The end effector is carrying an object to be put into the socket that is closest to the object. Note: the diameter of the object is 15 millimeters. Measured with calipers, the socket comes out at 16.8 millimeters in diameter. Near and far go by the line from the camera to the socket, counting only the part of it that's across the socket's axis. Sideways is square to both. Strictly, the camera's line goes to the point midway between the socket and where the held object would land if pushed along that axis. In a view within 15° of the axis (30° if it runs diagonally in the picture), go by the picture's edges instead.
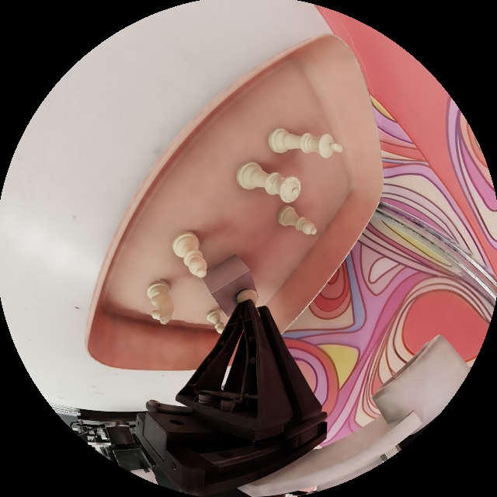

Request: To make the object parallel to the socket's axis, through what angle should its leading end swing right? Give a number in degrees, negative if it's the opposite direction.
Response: -15.0
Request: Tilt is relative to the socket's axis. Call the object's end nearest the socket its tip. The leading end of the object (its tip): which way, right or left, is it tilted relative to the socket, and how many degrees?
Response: Right, 15.0°
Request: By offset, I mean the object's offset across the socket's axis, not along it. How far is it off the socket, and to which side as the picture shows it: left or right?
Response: 3 mm to the right
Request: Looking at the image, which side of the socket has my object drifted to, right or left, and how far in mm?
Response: Right, 3 mm
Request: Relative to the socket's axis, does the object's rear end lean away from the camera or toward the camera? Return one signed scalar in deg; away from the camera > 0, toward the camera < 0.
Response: -12.6
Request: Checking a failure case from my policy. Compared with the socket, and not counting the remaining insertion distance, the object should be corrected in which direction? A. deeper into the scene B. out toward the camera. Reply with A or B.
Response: A
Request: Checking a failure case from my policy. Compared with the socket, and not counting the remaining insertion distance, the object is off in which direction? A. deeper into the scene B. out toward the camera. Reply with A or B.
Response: B
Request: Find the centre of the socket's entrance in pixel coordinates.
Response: [242, 296]
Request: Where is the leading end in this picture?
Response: [247, 296]
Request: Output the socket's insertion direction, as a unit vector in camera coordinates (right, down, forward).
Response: [-0.52, -0.49, 0.70]
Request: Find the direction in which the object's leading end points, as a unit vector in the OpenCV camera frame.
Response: [-0.22, -0.48, 0.85]
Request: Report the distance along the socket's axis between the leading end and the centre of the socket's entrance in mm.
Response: 5 mm
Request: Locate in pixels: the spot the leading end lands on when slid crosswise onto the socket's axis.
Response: [245, 301]
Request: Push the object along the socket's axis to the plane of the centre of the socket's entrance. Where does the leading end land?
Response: [243, 292]
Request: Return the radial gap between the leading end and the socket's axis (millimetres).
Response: 5 mm
